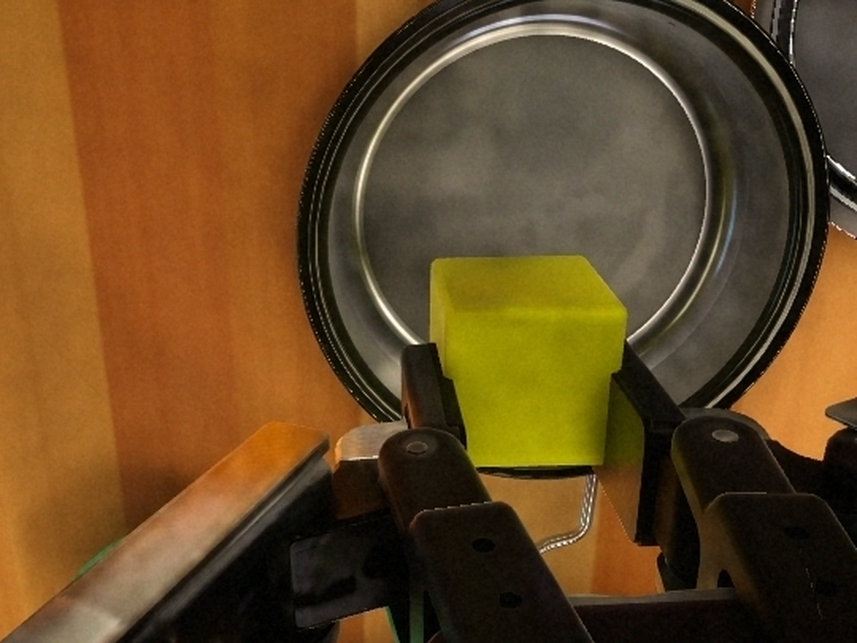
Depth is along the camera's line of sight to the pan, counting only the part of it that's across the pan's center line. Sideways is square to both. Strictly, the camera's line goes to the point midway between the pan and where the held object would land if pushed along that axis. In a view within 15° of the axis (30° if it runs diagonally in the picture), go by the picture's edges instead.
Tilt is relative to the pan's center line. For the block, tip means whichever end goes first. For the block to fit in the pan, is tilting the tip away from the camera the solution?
Yes

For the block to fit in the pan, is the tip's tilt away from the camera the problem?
No

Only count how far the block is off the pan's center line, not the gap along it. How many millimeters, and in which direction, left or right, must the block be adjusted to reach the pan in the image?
16.4 mm, right

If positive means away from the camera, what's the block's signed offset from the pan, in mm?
+7.3 mm

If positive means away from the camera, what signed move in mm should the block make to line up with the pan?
-7.3 mm

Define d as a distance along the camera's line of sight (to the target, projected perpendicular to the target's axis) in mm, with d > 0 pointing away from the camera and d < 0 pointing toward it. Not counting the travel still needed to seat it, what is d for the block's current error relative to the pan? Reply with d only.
7.3
